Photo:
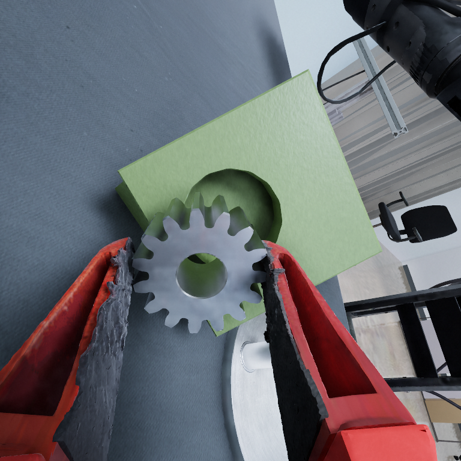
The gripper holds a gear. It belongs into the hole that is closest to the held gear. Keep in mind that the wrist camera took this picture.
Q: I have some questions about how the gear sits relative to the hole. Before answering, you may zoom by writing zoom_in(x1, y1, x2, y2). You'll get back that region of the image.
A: zoom_in(110, 100, 360, 350)
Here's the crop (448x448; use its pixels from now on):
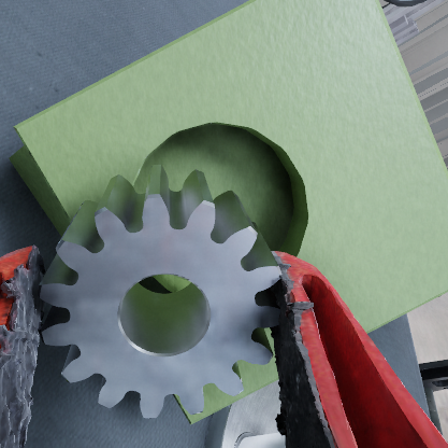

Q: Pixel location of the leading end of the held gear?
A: [164, 261]

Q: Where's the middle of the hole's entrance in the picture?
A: [218, 216]

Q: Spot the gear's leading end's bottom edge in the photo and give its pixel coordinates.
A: [166, 346]

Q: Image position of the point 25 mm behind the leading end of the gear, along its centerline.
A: [164, 315]

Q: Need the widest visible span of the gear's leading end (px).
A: 196 px

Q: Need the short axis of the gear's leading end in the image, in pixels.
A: 181 px

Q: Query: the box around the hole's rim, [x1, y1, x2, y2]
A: [127, 122, 308, 302]

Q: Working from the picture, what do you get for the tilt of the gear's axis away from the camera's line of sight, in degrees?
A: 22°

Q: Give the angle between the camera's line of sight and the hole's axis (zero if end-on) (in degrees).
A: 11°

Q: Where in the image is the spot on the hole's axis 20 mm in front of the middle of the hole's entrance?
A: [227, 232]

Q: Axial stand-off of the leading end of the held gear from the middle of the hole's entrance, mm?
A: Hard to tell when looking along the axis: about 2 to 15 mm. A side view would help.

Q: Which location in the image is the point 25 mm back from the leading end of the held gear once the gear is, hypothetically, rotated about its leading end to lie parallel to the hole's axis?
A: [162, 297]

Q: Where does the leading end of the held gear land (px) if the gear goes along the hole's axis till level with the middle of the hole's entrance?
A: [165, 249]

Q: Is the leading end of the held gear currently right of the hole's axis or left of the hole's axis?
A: Left

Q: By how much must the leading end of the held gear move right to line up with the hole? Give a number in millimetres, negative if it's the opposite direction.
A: 12.7

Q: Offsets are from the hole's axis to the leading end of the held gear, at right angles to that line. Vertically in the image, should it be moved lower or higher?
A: Higher

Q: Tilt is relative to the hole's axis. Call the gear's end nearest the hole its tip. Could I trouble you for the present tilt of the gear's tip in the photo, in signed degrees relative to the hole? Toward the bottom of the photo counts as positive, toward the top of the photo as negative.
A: -7°

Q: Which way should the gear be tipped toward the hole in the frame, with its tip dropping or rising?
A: dropping
